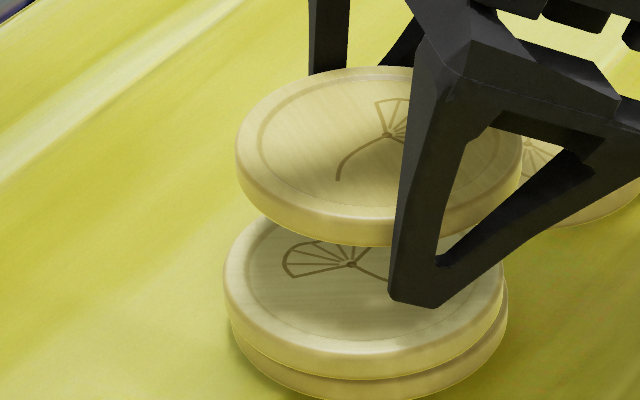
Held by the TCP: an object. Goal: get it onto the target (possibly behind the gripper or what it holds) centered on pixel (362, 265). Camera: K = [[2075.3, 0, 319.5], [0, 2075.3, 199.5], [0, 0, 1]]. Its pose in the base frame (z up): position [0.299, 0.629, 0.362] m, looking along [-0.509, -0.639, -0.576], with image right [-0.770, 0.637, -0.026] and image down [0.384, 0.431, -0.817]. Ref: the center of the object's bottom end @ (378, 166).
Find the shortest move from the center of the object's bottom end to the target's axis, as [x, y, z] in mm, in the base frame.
[9.6, 4.0, 0.0]

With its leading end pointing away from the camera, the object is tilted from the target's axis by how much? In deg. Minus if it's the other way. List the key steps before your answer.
If it were straight, the object would be seen about 56° from end-on
It's seen about 56° from end-on
Its upper end leans 56 - 56 = 0°
Answer: 0

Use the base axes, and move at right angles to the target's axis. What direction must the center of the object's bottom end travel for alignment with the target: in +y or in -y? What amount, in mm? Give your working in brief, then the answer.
Move right ≈ -4.7 mm, along [-0.76, 0.65, 0.00]
Move away from the camera ≈ -9.2 mm, along [-0.65, -0.76, 0.00]
y: -4.7 × 0.65 + -9.2 × -0.76 = 3.9 mm
Answer: +y, 3.9 mm

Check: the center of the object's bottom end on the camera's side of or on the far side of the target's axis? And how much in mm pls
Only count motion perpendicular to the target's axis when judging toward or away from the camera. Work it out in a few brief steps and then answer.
Leading end at (378, 166), target at (362, 265)
Gap along the axis ≈ 26.6 mm
Pushed straight on, it lands at (379, 245)
Its miss has a component of 20.0 px away from the camera
Scale that way ≈ 2.17 px/mm
Offset = 20.0 / 2.17 = 9.2 mm
Answer: far side, 9.2 mm

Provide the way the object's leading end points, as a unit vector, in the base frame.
[0.01, 0.01, -1.00]

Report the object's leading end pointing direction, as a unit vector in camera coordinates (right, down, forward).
[0.02, 0.82, 0.57]

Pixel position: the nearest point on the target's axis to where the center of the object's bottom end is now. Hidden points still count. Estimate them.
(361, 186)

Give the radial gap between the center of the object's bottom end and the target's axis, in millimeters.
10.4 mm

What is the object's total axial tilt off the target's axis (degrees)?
1°
